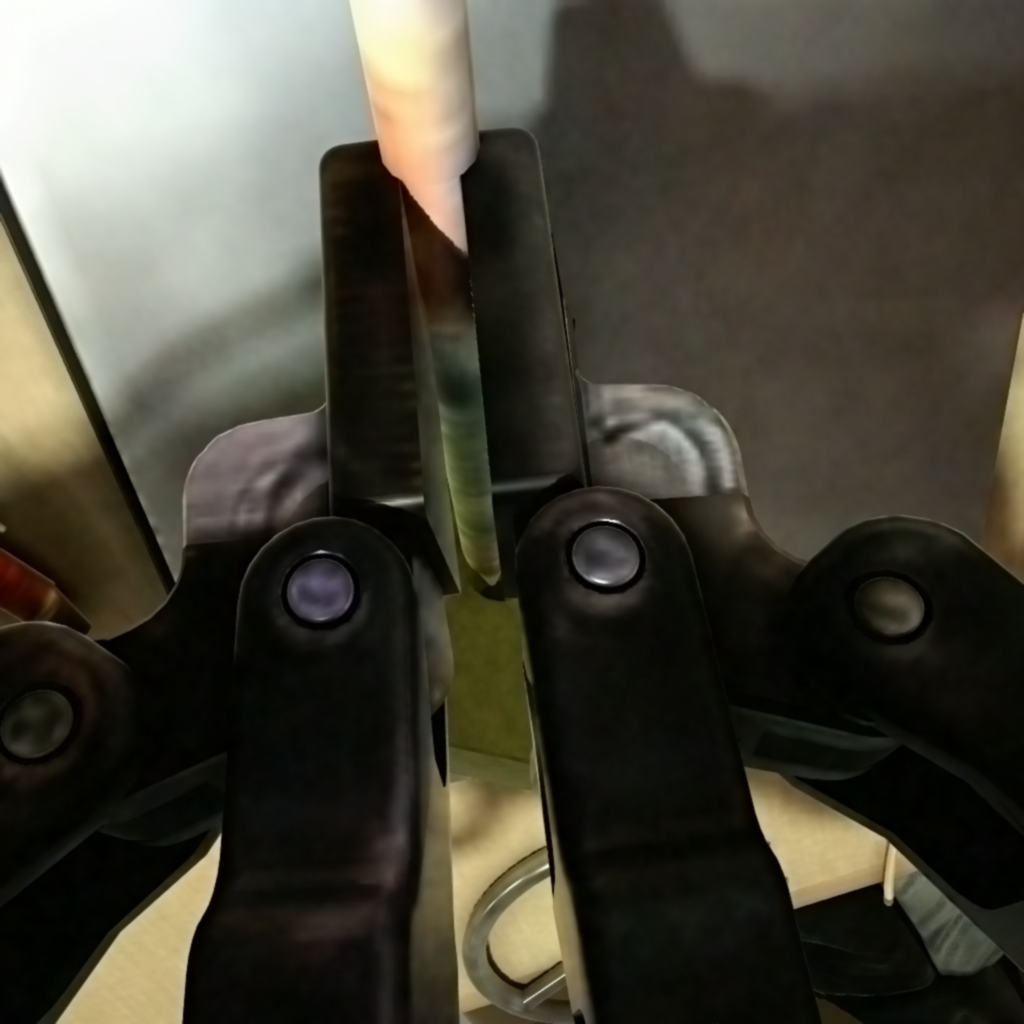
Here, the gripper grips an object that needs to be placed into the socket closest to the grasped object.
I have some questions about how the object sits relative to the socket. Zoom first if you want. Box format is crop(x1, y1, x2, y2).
crop(400, 500, 570, 670)
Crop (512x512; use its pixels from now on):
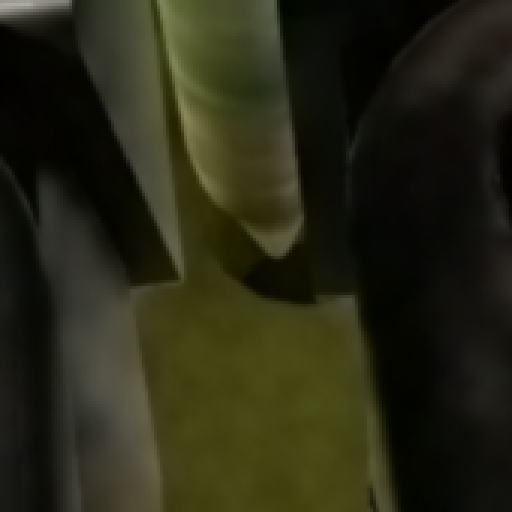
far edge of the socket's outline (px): (293, 91)
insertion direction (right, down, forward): [0.02, 0.36, 0.93]
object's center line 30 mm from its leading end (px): (249, 50)
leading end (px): (277, 247)
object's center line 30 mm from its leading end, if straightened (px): (253, 76)
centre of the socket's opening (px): (306, 196)
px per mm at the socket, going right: 16.5
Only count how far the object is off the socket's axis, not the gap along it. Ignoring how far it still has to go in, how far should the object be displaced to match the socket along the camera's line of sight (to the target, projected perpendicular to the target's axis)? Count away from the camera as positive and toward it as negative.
+3 mm
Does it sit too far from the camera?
No.
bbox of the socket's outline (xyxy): [193, 90, 419, 305]
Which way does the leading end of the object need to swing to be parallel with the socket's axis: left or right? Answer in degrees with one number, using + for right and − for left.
0
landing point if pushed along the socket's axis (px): (277, 248)
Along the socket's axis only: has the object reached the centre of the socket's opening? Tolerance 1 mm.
yes
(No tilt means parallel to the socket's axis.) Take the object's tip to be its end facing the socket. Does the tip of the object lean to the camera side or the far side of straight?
It leans to the camera side, by 3°.
